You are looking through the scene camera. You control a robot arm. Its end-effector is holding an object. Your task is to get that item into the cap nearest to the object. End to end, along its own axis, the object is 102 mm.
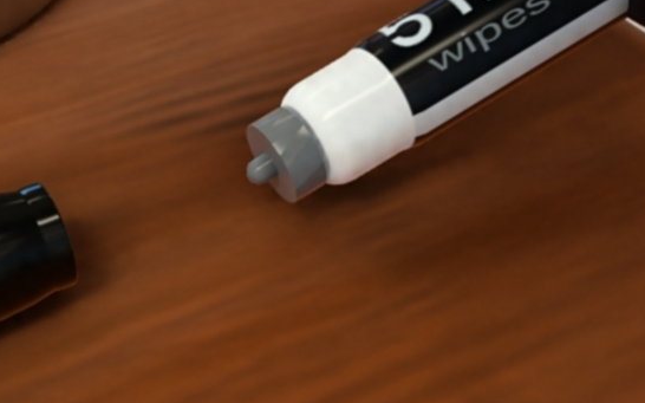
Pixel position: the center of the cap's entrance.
(56, 232)
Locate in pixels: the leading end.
(248, 177)
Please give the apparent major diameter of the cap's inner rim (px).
98 px
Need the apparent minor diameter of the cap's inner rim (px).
19 px
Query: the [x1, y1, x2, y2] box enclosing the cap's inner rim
[37, 186, 76, 278]
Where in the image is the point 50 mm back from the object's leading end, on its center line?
(529, 8)
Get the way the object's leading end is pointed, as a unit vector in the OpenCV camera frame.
[-0.85, 0.51, -0.08]
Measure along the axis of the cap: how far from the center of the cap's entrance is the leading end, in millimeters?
29.1 mm
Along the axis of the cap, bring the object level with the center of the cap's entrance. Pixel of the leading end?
(65, 247)
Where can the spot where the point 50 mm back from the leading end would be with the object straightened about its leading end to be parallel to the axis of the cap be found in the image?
(523, 73)
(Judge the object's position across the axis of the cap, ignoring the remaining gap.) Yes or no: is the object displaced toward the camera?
Yes
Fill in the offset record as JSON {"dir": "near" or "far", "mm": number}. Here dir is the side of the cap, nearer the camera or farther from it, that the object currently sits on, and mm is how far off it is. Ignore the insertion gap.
{"dir": "near", "mm": 2.3}
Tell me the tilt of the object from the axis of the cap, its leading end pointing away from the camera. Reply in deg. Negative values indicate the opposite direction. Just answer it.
9
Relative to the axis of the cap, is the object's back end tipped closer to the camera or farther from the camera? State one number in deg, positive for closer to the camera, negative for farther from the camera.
9
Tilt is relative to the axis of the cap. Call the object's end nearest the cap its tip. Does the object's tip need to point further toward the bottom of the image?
No
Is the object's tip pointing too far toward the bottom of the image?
Yes
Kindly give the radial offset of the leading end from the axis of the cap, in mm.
3.2 mm
